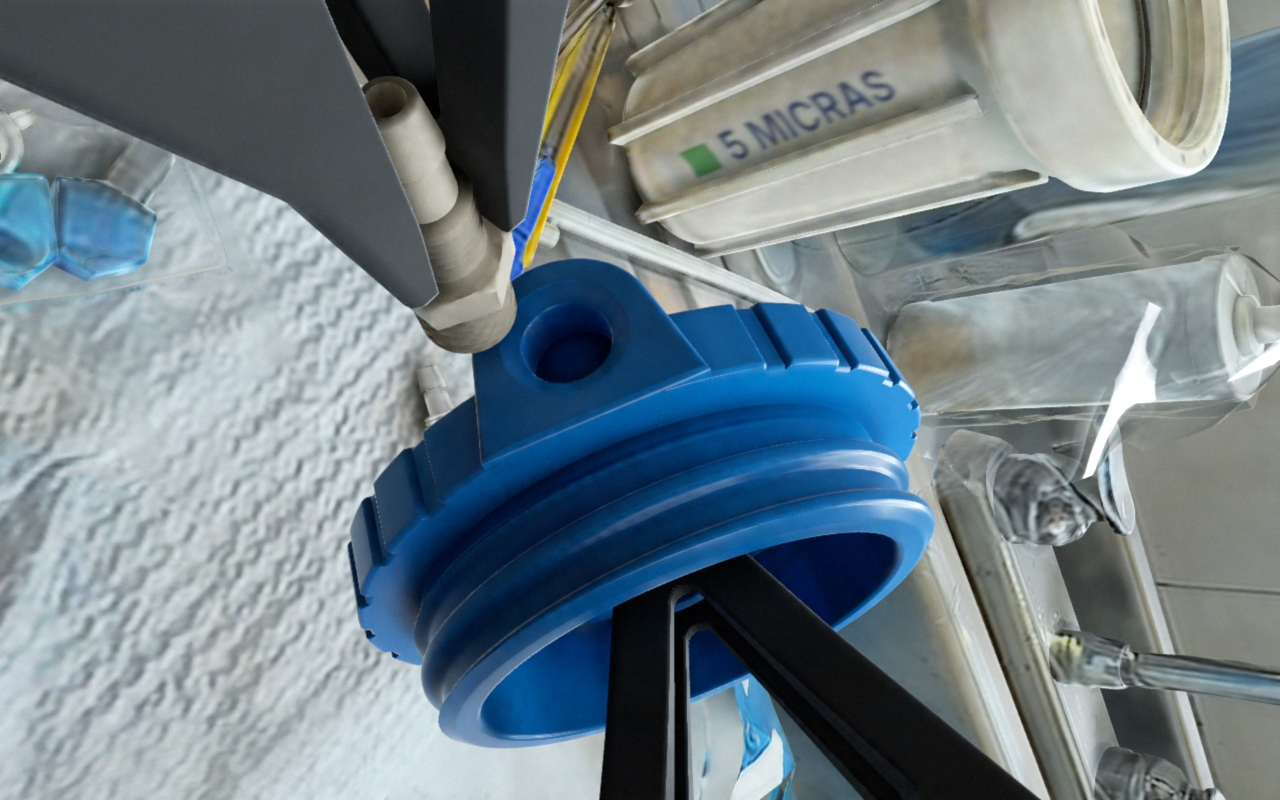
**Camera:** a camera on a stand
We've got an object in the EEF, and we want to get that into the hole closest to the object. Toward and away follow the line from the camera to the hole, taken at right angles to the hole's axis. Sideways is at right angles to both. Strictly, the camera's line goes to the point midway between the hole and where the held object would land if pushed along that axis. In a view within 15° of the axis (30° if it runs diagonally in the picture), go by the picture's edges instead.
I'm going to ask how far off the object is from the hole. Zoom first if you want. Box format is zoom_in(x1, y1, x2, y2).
zoom_in(80, 0, 640, 560)
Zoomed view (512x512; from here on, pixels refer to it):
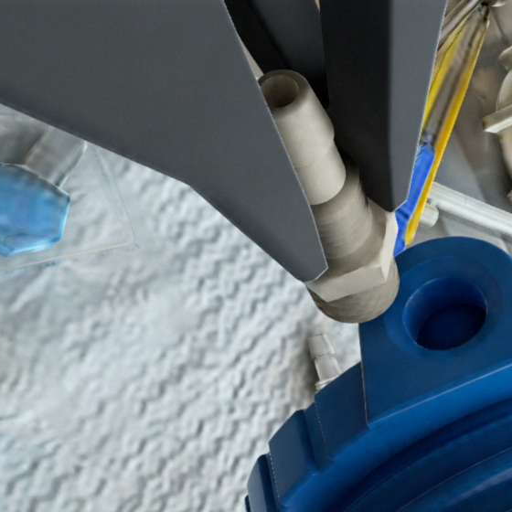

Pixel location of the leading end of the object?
(355, 284)

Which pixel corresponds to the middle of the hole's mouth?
(441, 306)

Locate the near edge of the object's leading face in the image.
(373, 321)

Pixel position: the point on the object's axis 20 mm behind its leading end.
(328, 216)

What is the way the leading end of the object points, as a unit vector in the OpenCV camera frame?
[0.00, 0.34, 0.94]

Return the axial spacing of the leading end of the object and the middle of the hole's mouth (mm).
8.1

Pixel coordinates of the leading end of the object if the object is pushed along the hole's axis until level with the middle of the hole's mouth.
(372, 312)

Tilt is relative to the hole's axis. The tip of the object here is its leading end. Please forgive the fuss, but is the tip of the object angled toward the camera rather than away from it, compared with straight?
No

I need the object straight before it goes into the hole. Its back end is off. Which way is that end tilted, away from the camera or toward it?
Toward the camera.

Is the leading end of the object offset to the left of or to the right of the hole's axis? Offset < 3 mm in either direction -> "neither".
Left

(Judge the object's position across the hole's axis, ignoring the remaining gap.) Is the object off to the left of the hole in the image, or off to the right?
It's off to the left.

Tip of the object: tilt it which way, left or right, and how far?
5° to the right

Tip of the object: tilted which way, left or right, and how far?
5° to the left
